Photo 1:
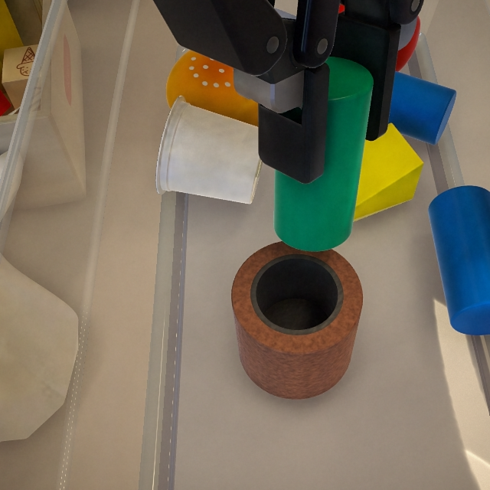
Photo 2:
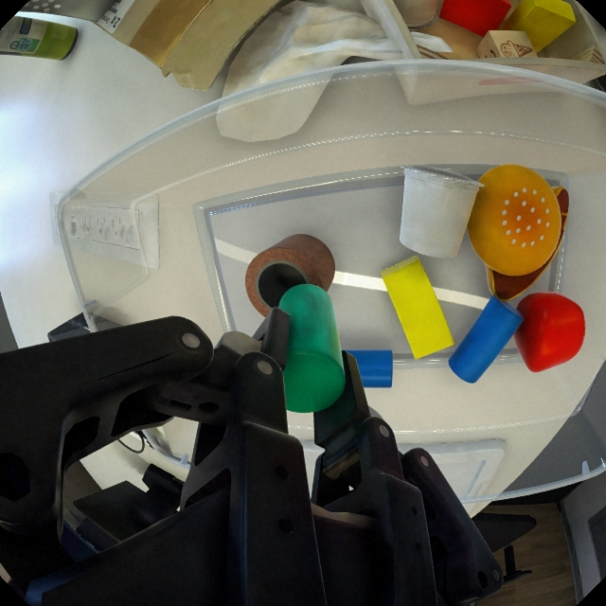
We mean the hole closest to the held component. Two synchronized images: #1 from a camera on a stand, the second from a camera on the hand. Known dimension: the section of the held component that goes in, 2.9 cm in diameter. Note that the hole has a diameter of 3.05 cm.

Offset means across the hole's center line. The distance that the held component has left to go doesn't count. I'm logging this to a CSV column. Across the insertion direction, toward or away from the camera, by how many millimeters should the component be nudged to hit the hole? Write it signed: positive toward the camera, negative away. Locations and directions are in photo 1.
18.7

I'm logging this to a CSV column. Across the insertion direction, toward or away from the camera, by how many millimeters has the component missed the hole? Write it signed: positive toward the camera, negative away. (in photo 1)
-18.7

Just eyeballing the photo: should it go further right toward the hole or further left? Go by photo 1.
It should go further left.

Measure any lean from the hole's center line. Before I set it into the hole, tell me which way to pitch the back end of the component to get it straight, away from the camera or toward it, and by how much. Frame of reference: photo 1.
Toward the camera by 14°

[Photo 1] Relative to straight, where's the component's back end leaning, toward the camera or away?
It's leaning away from the camera.
